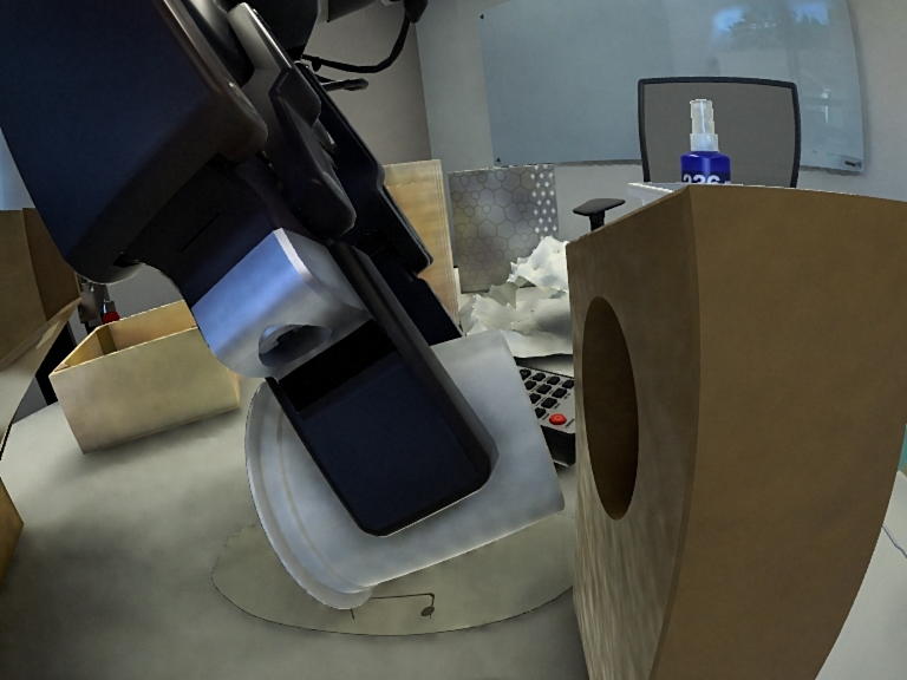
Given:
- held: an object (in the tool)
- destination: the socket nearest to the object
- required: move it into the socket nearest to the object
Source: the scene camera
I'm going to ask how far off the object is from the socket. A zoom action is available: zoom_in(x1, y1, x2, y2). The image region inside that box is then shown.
zoom_in(270, 80, 780, 590)
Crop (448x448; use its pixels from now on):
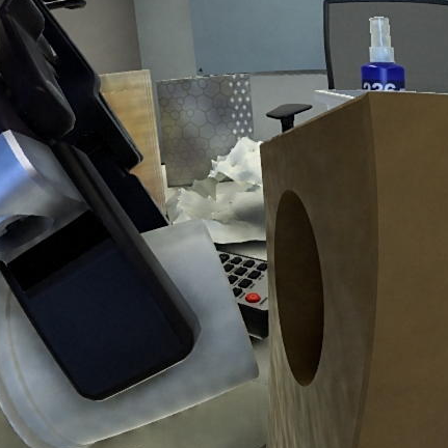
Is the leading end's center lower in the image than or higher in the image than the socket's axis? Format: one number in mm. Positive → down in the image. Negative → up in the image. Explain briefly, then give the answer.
Leading end at [230, 296], socket at [293, 288]
Gap along the axis ≈ 13.9 mm
Pushed straight in, it lands at [293, 290]
Its miss has a component of 1.9 px down in the image
Scale that way ≈ 4.59 px/mm
Offset = 1.9 / 4.59 = 0.4 mm
So: +0.4
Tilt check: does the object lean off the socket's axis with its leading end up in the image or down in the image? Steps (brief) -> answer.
Leading end at [230, 296]
30 mm back along its center line: [102, 341]
If it were straight, that would be at [94, 304]
The difference has a component of 37.0 px down in the image
At about 4.44 px/mm, that's 37.0 / 4.44 = 8.3 mm
Its tail end leans asin(8.3 / 30) = 16° that way, so its leading end points up in the image
So: up
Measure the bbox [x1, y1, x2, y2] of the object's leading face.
[200, 216, 260, 376]
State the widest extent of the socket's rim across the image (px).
198 px
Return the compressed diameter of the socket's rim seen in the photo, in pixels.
47 px
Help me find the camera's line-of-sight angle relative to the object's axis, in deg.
88°
